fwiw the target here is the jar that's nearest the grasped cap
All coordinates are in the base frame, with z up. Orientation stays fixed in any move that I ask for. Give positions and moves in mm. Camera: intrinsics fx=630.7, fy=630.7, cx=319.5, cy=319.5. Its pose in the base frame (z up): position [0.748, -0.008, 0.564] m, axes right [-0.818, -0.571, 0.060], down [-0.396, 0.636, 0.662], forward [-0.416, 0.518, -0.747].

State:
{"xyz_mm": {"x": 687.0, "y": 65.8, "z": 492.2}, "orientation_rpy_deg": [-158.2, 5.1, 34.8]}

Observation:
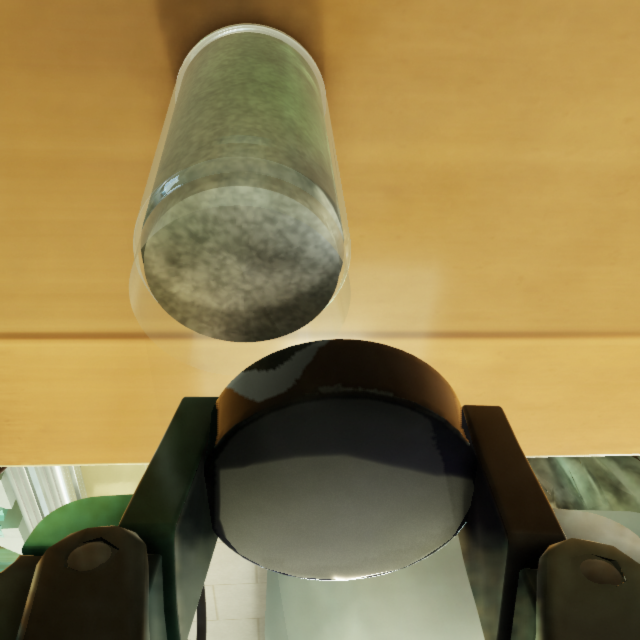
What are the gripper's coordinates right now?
{"x": 687.0, "y": 65.8, "z": 492.2}

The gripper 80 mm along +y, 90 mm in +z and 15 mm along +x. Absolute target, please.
{"x": 702.0, "y": 145.8, "z": 582.2}
